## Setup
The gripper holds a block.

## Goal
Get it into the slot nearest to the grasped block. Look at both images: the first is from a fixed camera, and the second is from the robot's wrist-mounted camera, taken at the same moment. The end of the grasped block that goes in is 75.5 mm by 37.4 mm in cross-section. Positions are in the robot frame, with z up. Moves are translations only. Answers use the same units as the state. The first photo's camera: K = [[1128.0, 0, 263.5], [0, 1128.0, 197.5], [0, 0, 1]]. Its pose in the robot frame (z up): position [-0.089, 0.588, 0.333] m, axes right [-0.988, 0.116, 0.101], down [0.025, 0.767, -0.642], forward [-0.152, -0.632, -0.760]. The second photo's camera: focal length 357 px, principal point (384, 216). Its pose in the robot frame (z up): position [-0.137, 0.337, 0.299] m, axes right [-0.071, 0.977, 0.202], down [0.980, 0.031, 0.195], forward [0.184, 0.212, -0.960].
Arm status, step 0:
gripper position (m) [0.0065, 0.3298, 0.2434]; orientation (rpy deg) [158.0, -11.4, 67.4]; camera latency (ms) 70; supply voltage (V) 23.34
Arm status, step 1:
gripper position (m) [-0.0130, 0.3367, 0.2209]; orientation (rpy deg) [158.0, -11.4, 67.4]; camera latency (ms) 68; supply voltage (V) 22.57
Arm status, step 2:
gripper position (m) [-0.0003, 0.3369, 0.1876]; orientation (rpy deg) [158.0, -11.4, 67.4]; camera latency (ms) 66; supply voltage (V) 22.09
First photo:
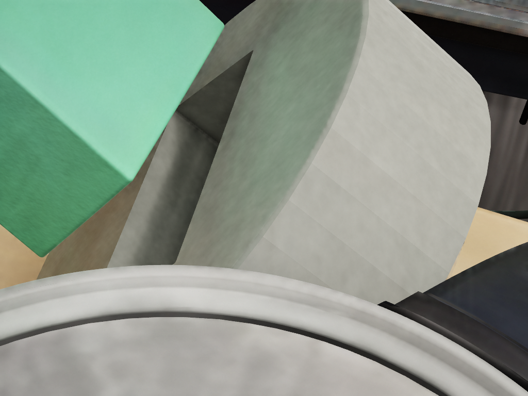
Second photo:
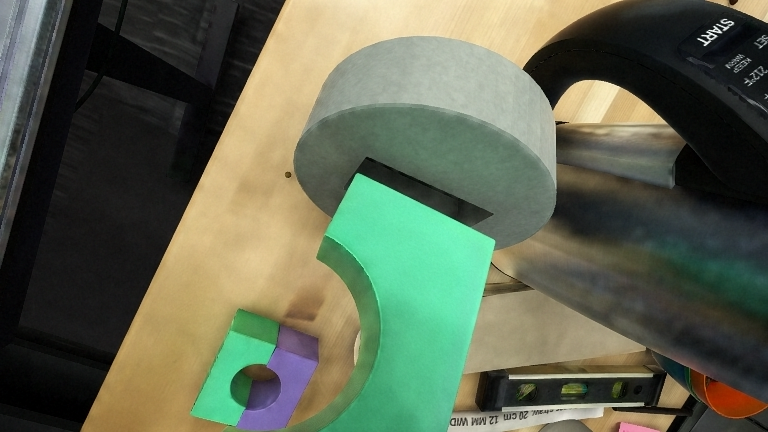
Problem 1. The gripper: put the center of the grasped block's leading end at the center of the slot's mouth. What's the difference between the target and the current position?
[-0.0086, 0.0036, -0.0118]
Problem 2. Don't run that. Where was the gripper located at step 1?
[-0.0130, 0.3367, 0.2209]
